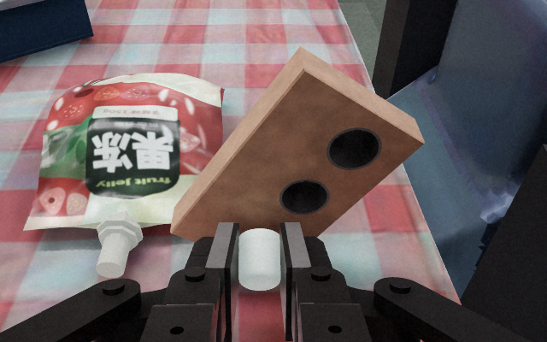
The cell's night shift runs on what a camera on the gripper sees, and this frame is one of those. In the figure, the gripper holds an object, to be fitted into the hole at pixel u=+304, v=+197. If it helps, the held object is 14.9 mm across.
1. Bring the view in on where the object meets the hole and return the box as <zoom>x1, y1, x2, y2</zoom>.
<zoom>170, 80, 410, 320</zoom>
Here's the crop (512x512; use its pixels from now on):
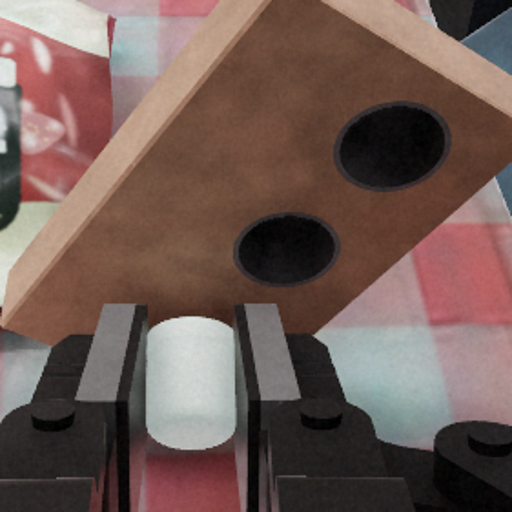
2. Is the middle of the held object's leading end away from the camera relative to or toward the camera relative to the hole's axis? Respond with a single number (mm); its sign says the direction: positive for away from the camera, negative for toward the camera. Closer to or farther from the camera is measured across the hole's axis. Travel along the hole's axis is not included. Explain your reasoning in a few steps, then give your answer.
Leading end at (192, 339), hole at (286, 251)
Gap along the axis ≈ 12.5 mm
Pushed straight in, it lands at (191, 281)
Its miss has a component of 24.3 px away from the camera
Scale that way ≈ 4.09 px/mm
Offset = 24.3 / 4.09 = 5.9 mm
Answer: 5.9
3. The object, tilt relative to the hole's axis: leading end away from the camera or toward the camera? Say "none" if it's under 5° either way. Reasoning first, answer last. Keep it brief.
If it were straight, the object would be seen about 51° from end-on
It's seen about 61° from end-on
Its rear end leans 61 - 51 = 10° away from the camera, so its leading end points toward the camera
Answer: toward
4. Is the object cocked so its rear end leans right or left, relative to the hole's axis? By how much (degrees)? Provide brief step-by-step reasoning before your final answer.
Leading end at (192, 339)
10 mm back along its center line: (191, 396)
If it were straight, that would be at (193, 391)
The difference has a component of 2.4 px left
At about 6.5 px/mm, that's 2.4 / 6.5 = 0.4 mm
Its rear end leans asin(0.4 / 10) = 2° that way, so its leading end points right
Answer: left, 2°
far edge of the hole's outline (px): (287, 283)
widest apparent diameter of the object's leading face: 93 px
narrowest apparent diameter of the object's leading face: 46 px
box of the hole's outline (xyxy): [238, 216, 334, 283]
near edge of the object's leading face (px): (188, 315)
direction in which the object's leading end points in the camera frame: [-0.01, -0.79, 0.61]
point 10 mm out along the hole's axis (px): (291, 296)
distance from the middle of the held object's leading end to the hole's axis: 17.3 mm
